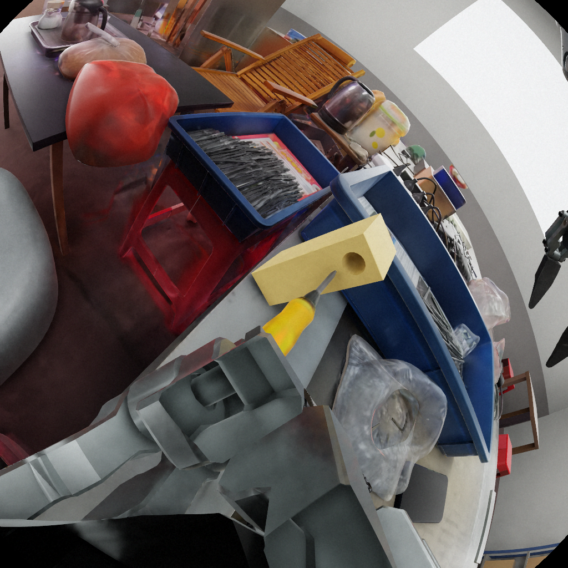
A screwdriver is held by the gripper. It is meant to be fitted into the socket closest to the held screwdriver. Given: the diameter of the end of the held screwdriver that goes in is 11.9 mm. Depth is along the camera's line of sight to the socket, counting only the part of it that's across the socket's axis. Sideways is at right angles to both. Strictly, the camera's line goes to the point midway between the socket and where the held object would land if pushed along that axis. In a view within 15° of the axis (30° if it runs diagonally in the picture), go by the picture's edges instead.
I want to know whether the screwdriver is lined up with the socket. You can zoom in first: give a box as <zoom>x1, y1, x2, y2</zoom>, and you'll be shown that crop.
<zoom>300, 220, 400, 320</zoom>
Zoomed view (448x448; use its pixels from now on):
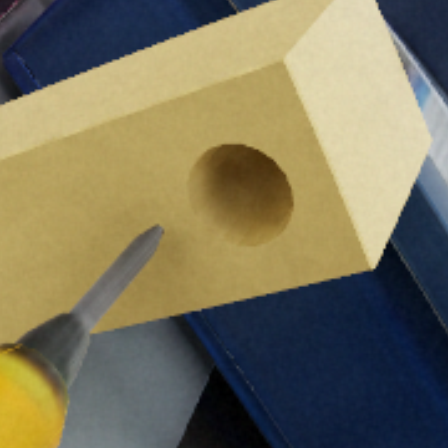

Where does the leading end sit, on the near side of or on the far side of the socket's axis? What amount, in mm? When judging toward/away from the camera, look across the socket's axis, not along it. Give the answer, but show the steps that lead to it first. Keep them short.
Leading end at (158, 229), socket at (239, 195)
Gap along the axis ≈ 3.4 mm
Pushed straight in, it lands at (167, 218)
Its miss has a component of 63.1 px to the far side
Scale that way ≈ 6.32 px/mm
Offset = 63.1 / 6.32 = 10.0 mm
Answer: Far side, 10.0 mm

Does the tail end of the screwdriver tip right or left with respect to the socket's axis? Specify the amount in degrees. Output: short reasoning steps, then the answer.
Leading end at (158, 229)
30 mm back along its center line: (56, 348)
If it were straight, that would be at (58, 346)
The difference has a component of 0.4 px left
At about 8.82 px/mm, that's 0.4 / 8.82 = 0.0 mm
Its tail end leans asin(0.0 / 30) = 0° that way
Answer: 0 degrees
